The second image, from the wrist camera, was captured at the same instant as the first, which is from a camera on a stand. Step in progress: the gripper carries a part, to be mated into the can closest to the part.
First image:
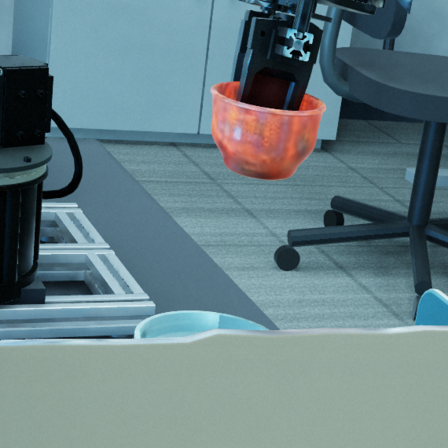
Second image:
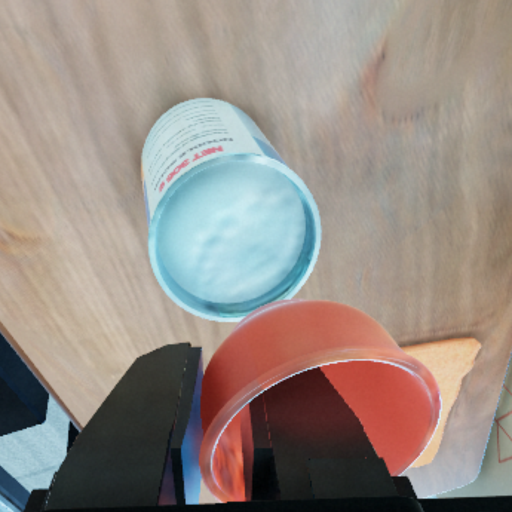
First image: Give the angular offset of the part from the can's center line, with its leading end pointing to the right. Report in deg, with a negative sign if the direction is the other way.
0

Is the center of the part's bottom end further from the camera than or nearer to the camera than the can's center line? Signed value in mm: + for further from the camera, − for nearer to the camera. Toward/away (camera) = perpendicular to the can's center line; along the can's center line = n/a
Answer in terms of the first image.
5.7

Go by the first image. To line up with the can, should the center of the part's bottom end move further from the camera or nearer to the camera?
Nearer

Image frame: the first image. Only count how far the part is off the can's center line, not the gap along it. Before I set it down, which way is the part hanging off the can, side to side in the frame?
Right

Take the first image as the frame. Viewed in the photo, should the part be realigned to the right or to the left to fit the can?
Left
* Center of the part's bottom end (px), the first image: (258, 171)
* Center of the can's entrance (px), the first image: (209, 338)
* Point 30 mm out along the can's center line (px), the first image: (217, 273)
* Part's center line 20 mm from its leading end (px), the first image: (265, 124)
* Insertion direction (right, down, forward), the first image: [-0.17, 0.91, 0.38]
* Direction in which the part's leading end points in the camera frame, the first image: [-0.18, 0.91, 0.38]
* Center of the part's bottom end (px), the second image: (281, 348)
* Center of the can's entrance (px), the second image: (238, 249)
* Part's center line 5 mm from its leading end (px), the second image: (287, 361)
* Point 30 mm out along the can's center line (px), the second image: (255, 292)
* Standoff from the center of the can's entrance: 74.9 mm
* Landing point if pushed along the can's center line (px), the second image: (227, 216)
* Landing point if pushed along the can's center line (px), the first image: (237, 336)
